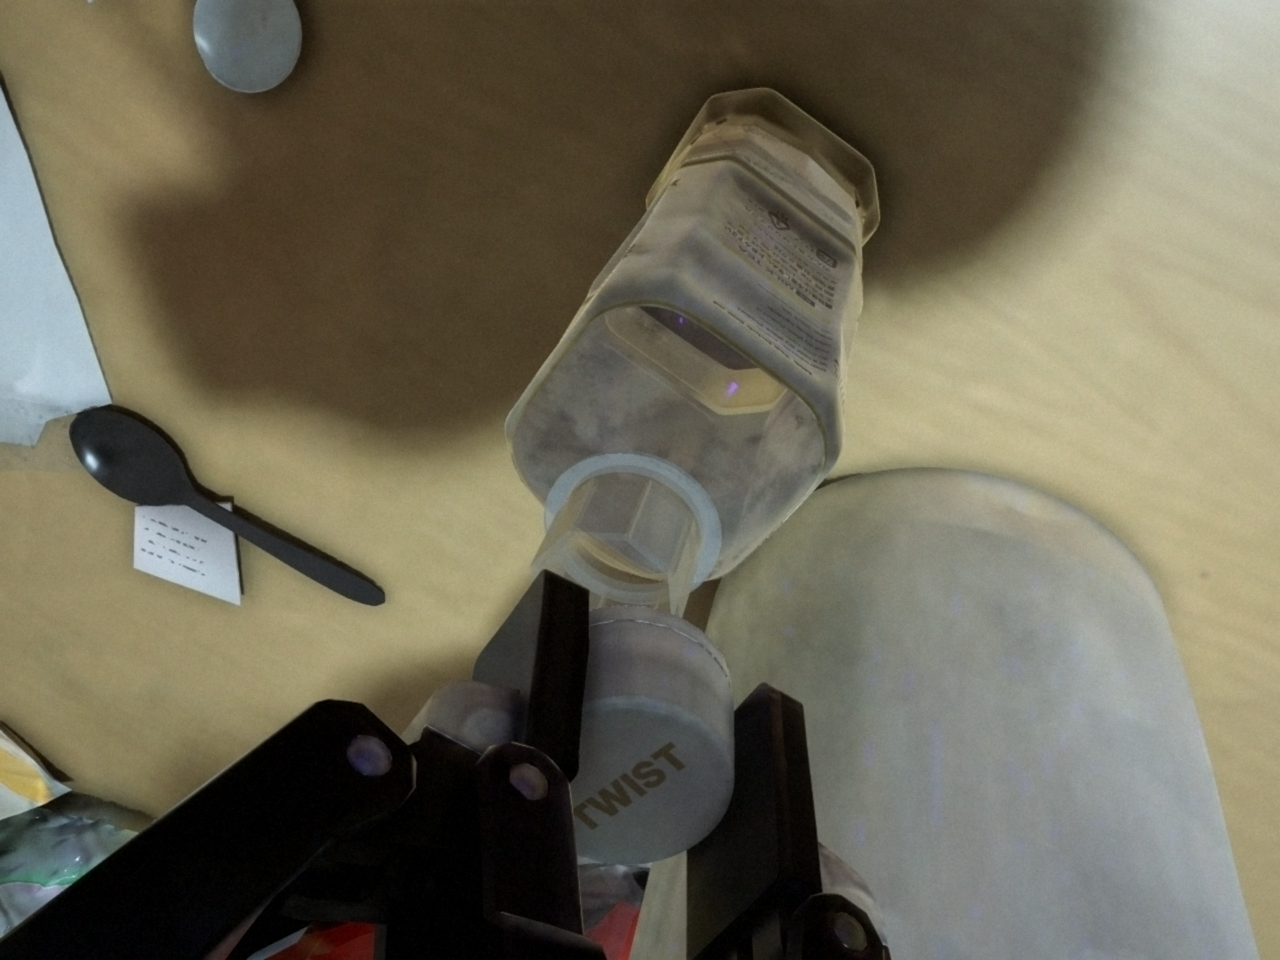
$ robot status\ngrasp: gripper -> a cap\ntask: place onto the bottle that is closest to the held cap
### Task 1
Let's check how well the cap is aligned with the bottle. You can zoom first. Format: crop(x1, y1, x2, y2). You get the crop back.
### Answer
crop(480, 390, 920, 830)
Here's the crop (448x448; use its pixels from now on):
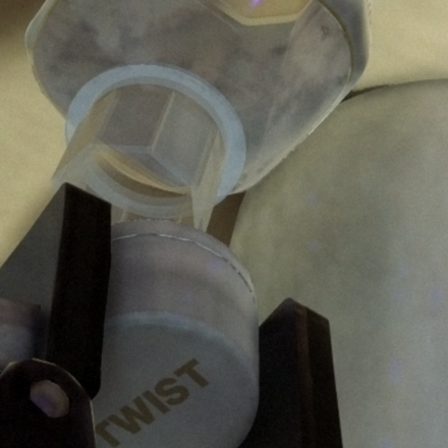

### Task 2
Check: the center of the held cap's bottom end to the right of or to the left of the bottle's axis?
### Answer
Right

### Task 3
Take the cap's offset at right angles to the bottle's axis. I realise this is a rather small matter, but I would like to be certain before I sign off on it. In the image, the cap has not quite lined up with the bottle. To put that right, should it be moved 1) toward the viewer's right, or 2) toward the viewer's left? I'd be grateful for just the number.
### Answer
2

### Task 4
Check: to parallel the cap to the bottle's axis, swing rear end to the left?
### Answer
Yes

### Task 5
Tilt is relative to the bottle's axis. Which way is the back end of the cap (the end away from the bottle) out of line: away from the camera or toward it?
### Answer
Toward it
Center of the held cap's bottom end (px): (148, 309)
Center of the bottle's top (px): (126, 209)
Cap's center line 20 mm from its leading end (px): (150, 399)
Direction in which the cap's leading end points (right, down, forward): [-0.02, -0.46, 0.89]
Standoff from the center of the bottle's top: 22.6 mm
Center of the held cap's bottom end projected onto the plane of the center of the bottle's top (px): (178, 220)
